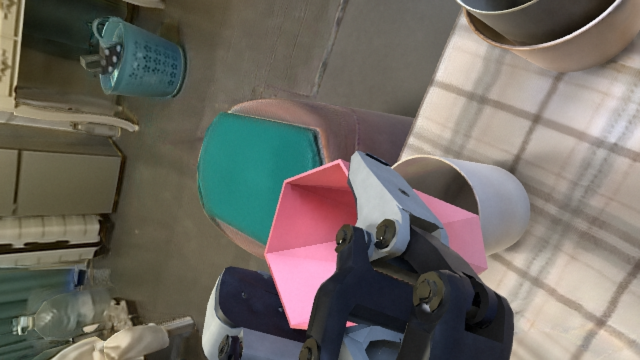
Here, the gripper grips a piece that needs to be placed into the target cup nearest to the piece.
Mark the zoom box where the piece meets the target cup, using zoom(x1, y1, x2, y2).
zoom(220, 10, 570, 360)
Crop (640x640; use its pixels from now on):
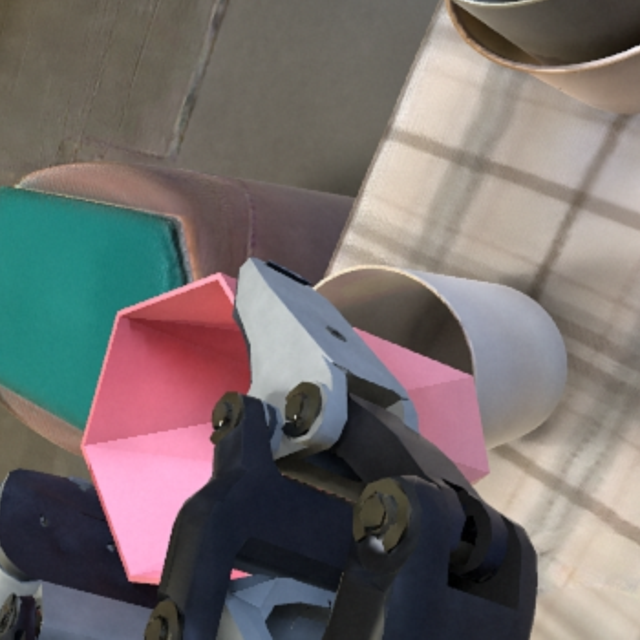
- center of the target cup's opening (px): (367, 373)
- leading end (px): (406, 432)
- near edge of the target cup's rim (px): (472, 354)
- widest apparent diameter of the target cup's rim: 214 px
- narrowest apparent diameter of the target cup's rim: 190 px
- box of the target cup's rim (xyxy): [282, 268, 473, 481]
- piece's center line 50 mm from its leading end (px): (305, 432)
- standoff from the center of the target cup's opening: 5 mm
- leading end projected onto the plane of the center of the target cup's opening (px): (413, 430)

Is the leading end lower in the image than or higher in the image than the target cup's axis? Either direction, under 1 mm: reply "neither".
lower

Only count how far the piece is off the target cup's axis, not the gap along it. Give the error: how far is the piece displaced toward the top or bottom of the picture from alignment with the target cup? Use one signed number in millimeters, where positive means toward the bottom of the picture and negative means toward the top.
+20 mm

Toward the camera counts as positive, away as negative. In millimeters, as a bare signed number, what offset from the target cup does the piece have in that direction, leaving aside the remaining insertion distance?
12

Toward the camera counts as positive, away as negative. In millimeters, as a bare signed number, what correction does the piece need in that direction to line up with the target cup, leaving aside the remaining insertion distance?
-12

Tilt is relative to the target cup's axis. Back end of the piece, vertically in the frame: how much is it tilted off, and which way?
6°, up

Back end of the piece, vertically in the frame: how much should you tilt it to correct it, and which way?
6°, down

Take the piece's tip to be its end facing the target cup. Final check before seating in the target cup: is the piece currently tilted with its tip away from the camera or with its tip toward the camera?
It is tilted with its tip 3° toward the camera.

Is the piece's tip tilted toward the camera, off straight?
Yes.
